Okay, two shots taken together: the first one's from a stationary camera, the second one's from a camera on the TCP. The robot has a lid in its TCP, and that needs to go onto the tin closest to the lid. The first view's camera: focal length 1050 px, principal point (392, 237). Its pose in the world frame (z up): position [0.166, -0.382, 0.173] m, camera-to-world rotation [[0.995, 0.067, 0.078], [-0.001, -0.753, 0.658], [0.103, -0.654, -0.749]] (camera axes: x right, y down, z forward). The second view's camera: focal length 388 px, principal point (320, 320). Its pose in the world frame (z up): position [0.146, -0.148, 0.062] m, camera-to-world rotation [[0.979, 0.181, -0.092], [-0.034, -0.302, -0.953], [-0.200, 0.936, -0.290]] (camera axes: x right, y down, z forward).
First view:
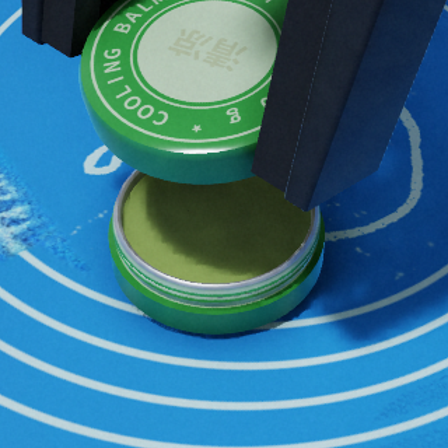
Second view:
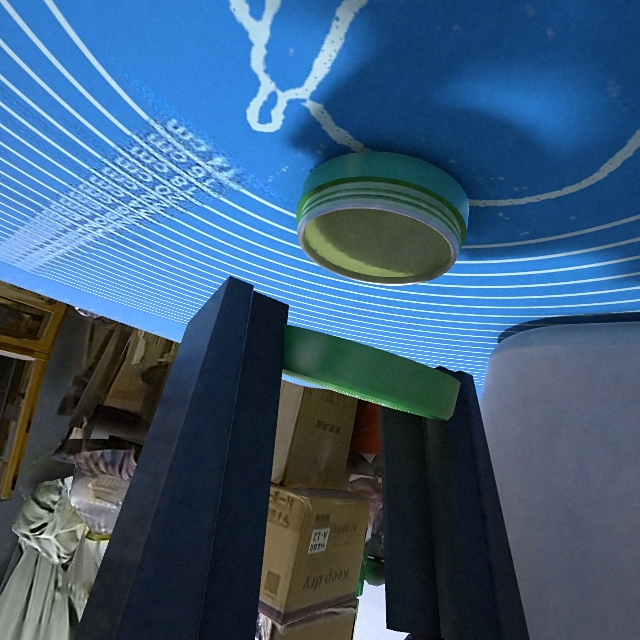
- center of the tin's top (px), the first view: (217, 208)
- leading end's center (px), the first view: (214, 83)
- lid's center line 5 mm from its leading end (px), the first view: (210, 65)
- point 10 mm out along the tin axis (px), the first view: (216, 173)
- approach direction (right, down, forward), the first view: [-0.10, 0.65, 0.75]
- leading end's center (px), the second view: (354, 353)
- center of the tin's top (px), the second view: (374, 253)
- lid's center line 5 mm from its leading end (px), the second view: (347, 375)
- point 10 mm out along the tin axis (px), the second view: (367, 288)
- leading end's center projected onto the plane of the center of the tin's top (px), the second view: (374, 243)
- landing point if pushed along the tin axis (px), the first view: (217, 189)
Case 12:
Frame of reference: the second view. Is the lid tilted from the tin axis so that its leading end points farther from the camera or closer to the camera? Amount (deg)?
8 deg closer
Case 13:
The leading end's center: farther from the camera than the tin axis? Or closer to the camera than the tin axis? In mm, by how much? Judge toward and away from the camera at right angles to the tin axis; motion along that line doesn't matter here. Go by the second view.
5.2 mm closer
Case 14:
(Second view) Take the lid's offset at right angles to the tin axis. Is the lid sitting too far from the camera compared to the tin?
No
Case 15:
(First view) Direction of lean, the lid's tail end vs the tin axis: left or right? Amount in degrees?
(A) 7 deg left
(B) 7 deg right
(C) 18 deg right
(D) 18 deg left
A
